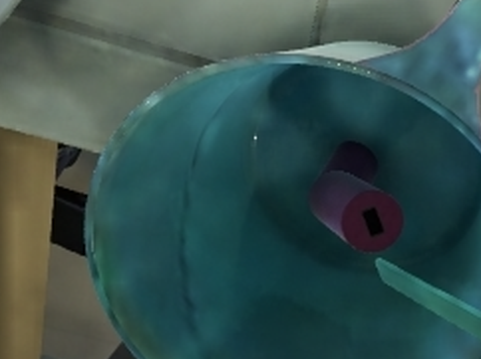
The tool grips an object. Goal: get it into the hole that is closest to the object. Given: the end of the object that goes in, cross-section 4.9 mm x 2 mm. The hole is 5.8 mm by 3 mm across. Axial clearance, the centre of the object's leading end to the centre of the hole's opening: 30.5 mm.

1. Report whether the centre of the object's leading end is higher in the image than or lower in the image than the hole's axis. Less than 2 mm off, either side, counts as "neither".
lower
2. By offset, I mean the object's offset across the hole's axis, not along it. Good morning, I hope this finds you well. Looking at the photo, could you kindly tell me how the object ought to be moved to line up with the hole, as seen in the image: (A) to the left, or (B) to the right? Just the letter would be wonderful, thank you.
B
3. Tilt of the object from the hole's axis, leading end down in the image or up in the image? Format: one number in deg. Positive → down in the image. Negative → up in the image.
1
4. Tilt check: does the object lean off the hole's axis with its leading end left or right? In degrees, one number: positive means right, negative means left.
-6
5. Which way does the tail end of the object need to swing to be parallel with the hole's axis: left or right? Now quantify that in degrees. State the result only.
left, 6°
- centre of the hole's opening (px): (373,221)
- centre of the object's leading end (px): (381,269)
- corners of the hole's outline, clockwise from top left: (362,212), (374,207), (383,231), (371,236)
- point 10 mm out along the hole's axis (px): (385,230)
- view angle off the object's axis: 24°
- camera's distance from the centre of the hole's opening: 20.4 cm
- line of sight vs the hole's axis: 18°
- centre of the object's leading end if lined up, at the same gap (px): (415,249)
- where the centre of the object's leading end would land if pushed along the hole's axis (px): (343,238)
